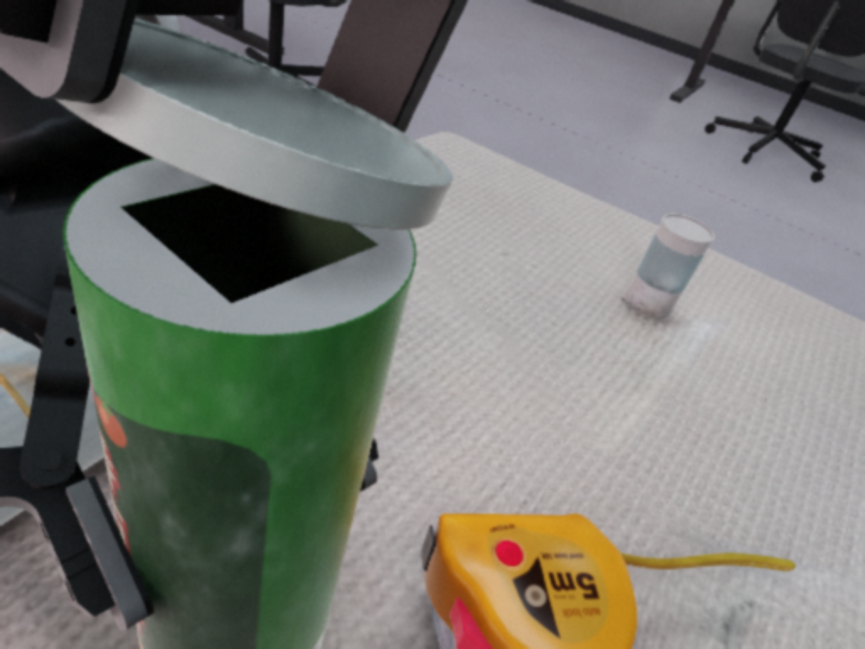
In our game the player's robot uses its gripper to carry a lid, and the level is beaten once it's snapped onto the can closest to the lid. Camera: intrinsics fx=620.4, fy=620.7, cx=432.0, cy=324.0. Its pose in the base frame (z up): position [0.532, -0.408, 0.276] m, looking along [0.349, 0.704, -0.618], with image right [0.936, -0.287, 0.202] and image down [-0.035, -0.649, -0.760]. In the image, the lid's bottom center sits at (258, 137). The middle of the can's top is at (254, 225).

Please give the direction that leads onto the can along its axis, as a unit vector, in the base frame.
[0.00, 0.00, -1.00]

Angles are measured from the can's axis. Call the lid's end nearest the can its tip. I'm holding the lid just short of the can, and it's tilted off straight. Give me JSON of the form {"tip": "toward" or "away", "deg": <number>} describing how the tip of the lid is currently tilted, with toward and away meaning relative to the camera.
{"tip": "toward", "deg": 11.2}

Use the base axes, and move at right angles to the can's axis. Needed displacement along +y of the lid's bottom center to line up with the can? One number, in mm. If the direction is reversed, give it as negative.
1

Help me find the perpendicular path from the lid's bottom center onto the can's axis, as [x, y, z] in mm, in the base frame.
[-0.2, 1.3, 0.0]
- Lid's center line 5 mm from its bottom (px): (267, 110)
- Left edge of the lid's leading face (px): (39, 55)
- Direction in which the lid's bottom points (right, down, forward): [-0.40, 0.83, 0.37]
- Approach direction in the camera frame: [-0.20, 0.76, 0.62]
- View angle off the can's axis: 58.2 deg
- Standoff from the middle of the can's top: 19 mm
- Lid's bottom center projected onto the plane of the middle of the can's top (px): (256, 228)
